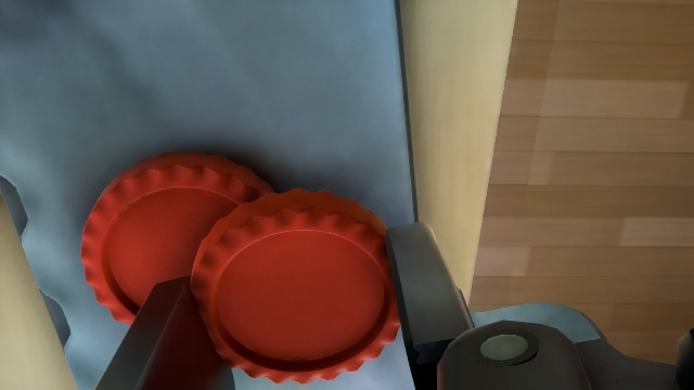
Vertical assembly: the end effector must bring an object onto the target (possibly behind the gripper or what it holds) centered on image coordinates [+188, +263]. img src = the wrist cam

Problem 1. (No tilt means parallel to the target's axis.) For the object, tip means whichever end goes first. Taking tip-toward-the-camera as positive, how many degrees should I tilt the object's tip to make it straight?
-4 degrees

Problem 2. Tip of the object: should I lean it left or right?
Right.

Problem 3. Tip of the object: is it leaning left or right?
Left.

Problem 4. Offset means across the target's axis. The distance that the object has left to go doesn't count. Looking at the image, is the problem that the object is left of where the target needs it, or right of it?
It's right of it.

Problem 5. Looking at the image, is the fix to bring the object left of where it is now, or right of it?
The fix is to bring it left.
